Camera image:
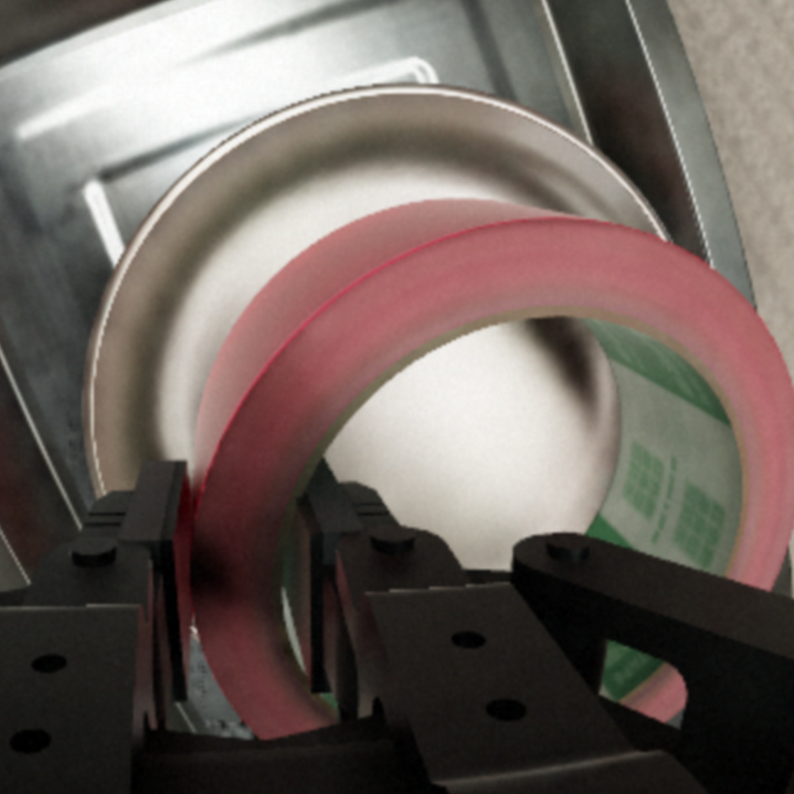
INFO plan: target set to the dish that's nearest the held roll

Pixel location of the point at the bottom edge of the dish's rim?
(410, 694)
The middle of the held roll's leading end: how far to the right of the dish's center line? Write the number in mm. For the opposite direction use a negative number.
4.5
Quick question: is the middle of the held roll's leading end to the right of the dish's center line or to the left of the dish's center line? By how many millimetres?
4.5 mm right
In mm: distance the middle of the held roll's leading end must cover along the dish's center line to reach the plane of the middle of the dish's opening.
10.6 mm
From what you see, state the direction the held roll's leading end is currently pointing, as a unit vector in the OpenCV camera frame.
[-0.16, -0.30, 0.94]
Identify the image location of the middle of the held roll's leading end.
(454, 459)
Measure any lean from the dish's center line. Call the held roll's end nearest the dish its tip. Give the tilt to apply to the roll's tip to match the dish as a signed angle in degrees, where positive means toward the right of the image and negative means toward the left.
+2°
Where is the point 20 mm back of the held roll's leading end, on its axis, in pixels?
(487, 501)
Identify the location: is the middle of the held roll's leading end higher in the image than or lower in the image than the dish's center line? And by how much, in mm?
4.8 mm lower
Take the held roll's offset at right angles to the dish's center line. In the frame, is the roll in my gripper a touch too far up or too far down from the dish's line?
down
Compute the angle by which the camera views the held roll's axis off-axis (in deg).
28
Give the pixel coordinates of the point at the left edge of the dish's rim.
(95, 433)
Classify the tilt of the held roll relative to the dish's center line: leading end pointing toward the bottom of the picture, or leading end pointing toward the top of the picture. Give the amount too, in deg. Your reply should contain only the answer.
5 deg up
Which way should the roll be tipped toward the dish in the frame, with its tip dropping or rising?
dropping
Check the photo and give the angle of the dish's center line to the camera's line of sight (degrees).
20
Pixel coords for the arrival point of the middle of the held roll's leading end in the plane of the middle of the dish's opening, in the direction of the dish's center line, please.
(440, 444)
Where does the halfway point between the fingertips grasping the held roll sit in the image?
(236, 532)
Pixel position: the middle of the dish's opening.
(421, 423)
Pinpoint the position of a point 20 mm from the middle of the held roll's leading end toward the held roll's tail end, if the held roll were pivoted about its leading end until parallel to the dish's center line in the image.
(484, 493)
